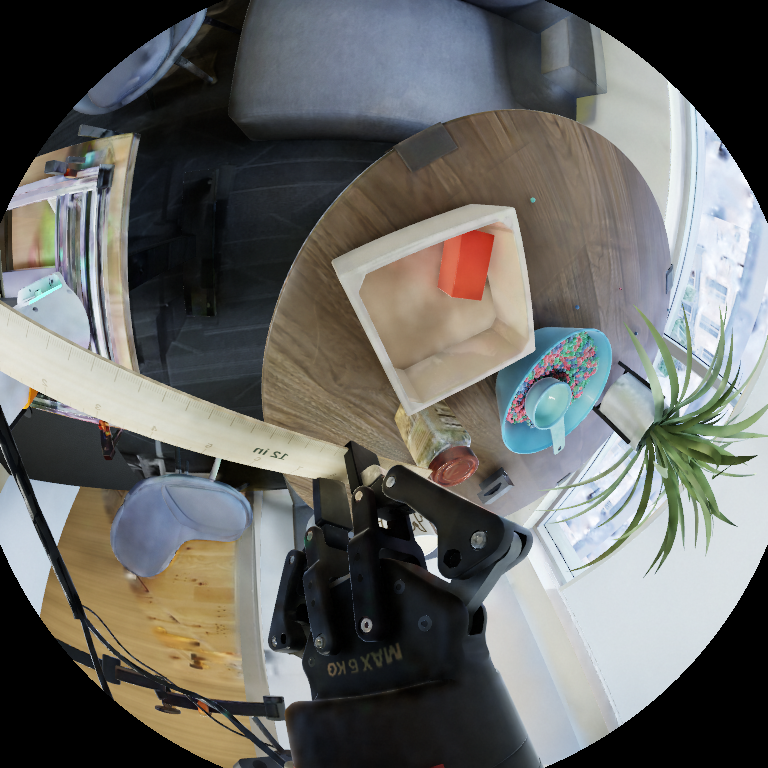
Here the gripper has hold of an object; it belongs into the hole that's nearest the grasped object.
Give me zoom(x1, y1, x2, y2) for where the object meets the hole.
zoom(370, 410, 530, 570)
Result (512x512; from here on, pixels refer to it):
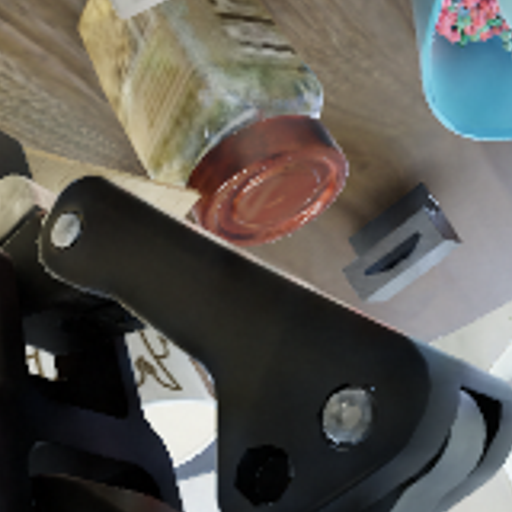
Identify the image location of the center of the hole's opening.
(394, 257)
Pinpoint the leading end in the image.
(157, 229)
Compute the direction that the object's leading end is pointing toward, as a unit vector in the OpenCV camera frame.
[0.59, 0.35, 0.73]
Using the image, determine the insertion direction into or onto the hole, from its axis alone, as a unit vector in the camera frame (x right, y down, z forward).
[0.59, 0.35, 0.72]
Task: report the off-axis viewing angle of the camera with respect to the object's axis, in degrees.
29
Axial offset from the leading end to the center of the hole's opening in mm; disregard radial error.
Unclear at this size: about 215 to 263 mm. A closer look would settle it.
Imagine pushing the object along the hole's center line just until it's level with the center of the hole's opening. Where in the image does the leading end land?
(398, 258)
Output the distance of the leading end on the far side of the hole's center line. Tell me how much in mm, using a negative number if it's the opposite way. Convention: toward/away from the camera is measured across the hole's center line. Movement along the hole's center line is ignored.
-1.9
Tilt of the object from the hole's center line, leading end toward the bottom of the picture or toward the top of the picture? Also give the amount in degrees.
Can't tell exactly from this view: probably between 16 degrees up and 31 degrees down. A closer look or another angle would help.
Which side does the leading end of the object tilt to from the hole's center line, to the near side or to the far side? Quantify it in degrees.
Hard to tell from this view: somewhere between 34 degrees to the near side and 12 degrees to the far side. A closer look or another angle would help.
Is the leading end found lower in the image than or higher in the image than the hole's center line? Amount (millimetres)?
0.1 mm lower
